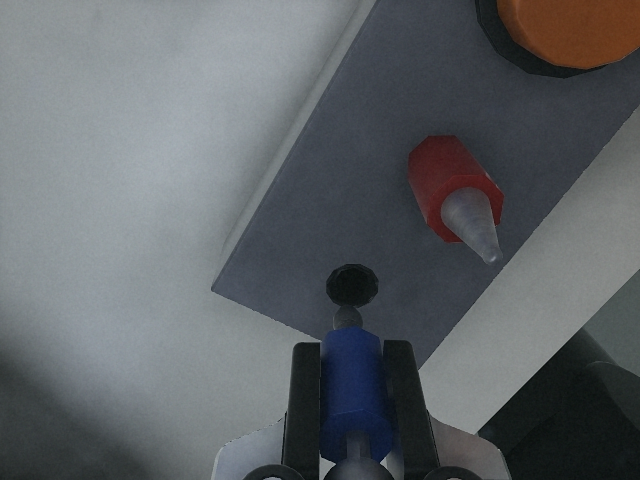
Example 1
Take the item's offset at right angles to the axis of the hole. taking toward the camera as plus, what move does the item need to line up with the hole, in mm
+2.6 mm
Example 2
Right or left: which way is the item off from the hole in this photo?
It's off to the left.
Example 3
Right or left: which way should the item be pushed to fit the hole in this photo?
It should be pushed to the right.
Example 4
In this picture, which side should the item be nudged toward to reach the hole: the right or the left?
It should be nudged toward the right.
